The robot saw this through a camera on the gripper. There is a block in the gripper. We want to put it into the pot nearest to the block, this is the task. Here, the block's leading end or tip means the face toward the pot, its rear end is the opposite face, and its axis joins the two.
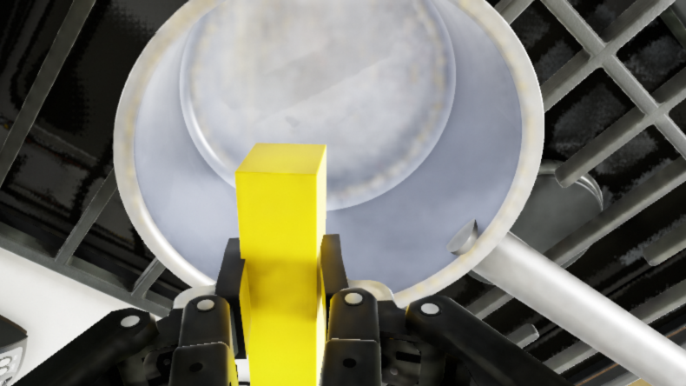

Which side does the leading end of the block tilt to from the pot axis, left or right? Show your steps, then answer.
Leading end at (293,254)
20 mm back along its center line: (284,283)
If it were straight, that would be at (294,294)
The difference has a component of 9.0 px left
At about 3.03 px/mm, that's 9.0 / 3.03 = 3.0 mm
Its rear end leans asin(3.0 / 20) = 9° that way, so its leading end points right
Answer: right

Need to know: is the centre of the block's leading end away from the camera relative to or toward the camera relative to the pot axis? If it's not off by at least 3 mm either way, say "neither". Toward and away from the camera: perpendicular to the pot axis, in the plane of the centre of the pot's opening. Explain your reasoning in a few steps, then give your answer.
Leading end at (293,254), pot at (330,184)
Gap along the axis ≈ 22.7 mm
Pushed straight in, it lands at (291,215)
Its miss has a component of 28.6 px away from the camera
Scale that way ≈ 2.12 px/mm
Offset = 28.6 / 2.12 = 13.5 mm
Answer: away

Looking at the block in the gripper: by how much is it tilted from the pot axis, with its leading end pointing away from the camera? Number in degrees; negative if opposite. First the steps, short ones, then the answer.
Leading end at (293,254)
20 mm back along its center line: (284,283)
If it were straight, that would be at (294,294)
The difference has a component of 10.3 px toward the camera
At about 2.15 px/mm, that's 10.3 / 2.15 = 4.8 mm
Its rear end leans asin(4.8 / 20) = 14° that way, so its leading end points away from the camera
Answer: 14

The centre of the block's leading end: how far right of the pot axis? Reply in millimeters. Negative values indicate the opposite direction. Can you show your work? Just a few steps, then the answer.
Leading end at (293,254), pot at (330,184)
Gap along the axis ≈ 22.7 mm
Pushed straight in, it lands at (291,215)
Its miss has a component of 41.1 px left
Scale that way ≈ 2.61 px/mm
Offset = 41.1 / 2.61 = 15.7 mm
Answer: -15.7
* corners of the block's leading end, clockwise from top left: (255,142), (326,144), (324,347), (266,343)
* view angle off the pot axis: 35 degrees
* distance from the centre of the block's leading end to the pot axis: 20.7 mm
